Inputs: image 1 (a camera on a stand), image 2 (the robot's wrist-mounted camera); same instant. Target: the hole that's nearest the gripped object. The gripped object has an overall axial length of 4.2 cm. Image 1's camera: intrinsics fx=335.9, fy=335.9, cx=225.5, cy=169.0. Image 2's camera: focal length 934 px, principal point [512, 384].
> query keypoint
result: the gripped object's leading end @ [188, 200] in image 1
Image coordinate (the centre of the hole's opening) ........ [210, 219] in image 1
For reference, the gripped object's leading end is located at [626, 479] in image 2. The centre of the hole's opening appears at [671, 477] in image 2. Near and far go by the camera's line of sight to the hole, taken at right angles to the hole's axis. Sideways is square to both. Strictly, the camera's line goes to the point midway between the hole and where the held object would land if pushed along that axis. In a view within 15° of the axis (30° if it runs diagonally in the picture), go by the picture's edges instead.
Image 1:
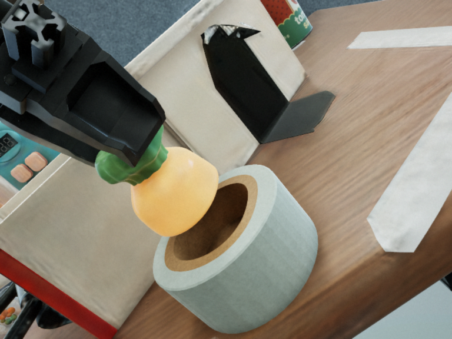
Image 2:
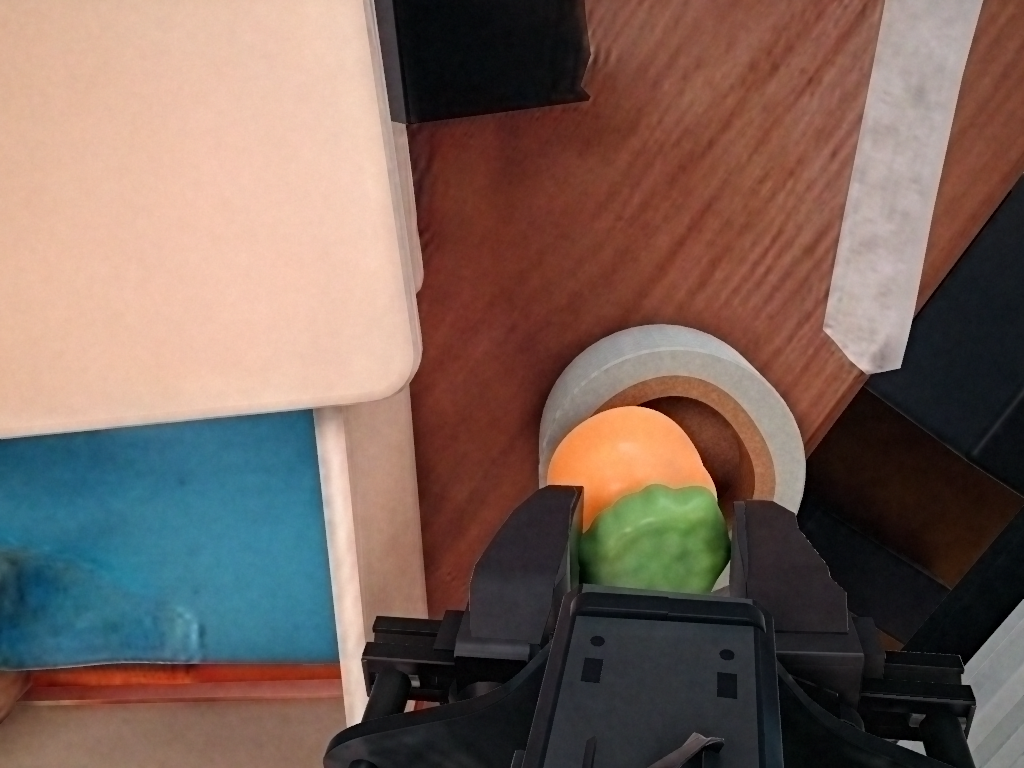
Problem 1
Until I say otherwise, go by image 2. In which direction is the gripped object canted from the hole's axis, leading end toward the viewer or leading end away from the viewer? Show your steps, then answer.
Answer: Leading end at [626, 479]
30 mm back along its center line: [649, 541]
If it were straight, that would be at [638, 527]
The difference has a component of 17.0 px away from the viewer
At about 4.4 px/mm, that's 17.0 / 4.4 = 3.9 mm
Its rear end leans asin(3.9 / 30) = 7° that way, so its leading end points toward the viewer
Final answer: toward

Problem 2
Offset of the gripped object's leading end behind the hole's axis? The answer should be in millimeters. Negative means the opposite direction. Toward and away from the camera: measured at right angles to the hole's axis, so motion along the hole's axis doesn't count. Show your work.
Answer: Image 2: leading end at [626, 479], hole at [671, 477]
Image 1: leading end at [188, 200], hole at [210, 219]
Let g be the gap along the axis, d the offset away from image 2's camera, and s the offset to the right in image 2
s ≈ -10.7 mm
In image 2 it looks -3.5 mm out along the axis: 0.36 g + 0.93 d + 0.06 s = -3.5
In image 1 it looks 13.0 mm out along the axis: 0.89 g - 0.26 d - 0.37 s = 13.0
Solving: g = 8.3 mm, d = -6.3 mm
Final answer: -6.3

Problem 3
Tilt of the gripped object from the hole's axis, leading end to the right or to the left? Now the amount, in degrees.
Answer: left, 2°
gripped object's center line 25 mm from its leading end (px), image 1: [147, 167]
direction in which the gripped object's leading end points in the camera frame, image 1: [0.63, 0.61, 0.49]
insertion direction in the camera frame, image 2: [0.03, -0.24, 0.97]
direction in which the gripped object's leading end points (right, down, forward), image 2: [-0.04, -0.34, 0.94]
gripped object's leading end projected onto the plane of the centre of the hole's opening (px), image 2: [623, 468]
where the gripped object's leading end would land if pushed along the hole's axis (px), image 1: [200, 212]

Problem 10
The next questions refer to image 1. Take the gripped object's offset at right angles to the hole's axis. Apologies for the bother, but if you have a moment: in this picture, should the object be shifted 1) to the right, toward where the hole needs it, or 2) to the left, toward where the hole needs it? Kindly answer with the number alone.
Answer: 1

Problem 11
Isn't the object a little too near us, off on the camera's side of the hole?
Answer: No

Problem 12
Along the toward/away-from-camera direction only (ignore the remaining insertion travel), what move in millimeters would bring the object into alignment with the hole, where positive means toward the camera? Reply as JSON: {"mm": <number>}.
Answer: {"mm": 12.3}

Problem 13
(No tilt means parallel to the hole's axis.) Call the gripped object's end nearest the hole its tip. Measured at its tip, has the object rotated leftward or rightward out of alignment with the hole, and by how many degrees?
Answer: Rightward, 5°

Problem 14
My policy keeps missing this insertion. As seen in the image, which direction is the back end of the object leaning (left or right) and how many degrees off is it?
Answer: Left, 5 degrees
